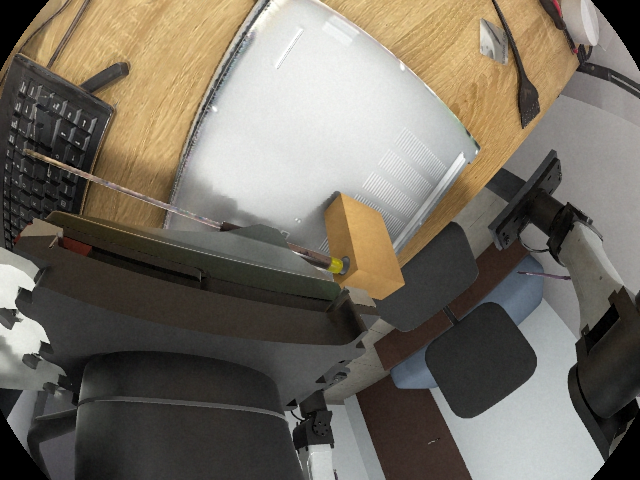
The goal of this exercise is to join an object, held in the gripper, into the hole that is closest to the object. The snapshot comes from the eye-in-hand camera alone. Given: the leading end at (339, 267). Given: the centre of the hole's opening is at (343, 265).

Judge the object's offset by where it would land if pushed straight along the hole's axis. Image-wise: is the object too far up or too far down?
Too far down
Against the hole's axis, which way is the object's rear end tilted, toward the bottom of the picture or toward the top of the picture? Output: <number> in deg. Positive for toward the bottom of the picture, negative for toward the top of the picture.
-1
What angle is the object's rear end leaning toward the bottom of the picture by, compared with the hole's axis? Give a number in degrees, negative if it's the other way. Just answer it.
-1
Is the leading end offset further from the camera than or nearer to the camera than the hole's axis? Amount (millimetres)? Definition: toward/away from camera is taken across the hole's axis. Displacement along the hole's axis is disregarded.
Further, 3 mm
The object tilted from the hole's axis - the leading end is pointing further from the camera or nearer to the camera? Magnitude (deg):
Further, 1 degree
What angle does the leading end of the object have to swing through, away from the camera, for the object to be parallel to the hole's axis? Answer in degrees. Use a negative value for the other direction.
-1
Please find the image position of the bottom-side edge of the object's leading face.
(337, 273)
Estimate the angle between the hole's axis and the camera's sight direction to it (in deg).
56 degrees
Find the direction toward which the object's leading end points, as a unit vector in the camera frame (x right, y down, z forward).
[0.82, 0.31, 0.47]
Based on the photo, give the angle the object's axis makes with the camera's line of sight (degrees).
55 degrees
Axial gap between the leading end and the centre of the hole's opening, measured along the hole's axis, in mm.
1 mm
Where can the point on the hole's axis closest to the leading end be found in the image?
(342, 265)
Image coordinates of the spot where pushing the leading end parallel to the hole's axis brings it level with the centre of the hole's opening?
(340, 267)
